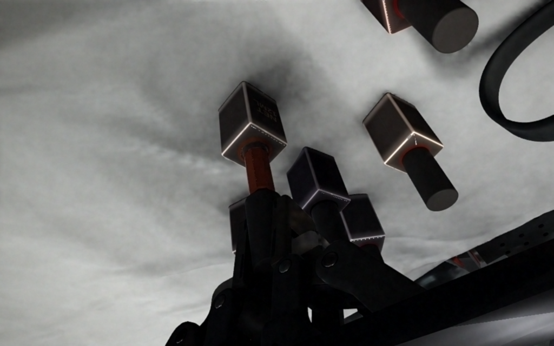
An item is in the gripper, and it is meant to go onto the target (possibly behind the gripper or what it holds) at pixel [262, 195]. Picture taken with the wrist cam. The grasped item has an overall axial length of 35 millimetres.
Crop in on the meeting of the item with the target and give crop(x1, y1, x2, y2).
crop(200, 160, 300, 260)
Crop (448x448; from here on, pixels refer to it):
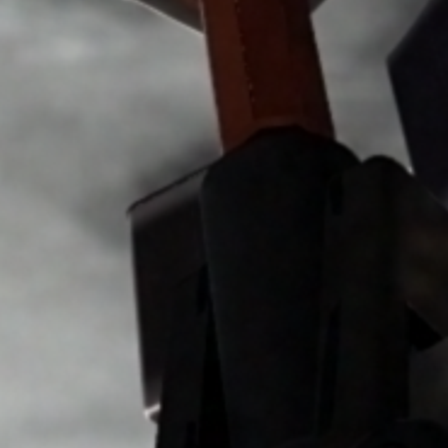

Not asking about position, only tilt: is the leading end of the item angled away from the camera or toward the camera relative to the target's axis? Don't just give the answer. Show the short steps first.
Leading end at (282, 186)
20 mm back along its center line: (310, 348)
If it were straight, that would be at (309, 342)
The difference has a component of 6.2 px away from the camera
At about 6.7 px/mm, that's 6.2 / 6.7 = 0.9 mm
Its tail end leans asin(0.9 / 20) = 3° that way, so its leading end points toward the camera
Answer: toward

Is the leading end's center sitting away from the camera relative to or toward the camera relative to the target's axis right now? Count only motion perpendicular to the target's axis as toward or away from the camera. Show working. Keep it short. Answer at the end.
Leading end at (282, 186), target at (279, 156)
Gap along the axis ≈ 7.1 mm
Pushed straight on, it lands at (274, 137)
Its miss has a component of 19.7 px toward the camera
Scale that way ≈ 6.7 px/mm
Offset = 19.7 / 6.7 = 2.9 mm
Answer: toward

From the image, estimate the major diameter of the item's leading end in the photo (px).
167 px

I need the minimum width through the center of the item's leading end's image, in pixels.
108 px

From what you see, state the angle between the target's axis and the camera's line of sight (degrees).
46°

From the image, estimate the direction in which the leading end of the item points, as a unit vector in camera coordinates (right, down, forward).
[-0.15, -0.70, 0.70]
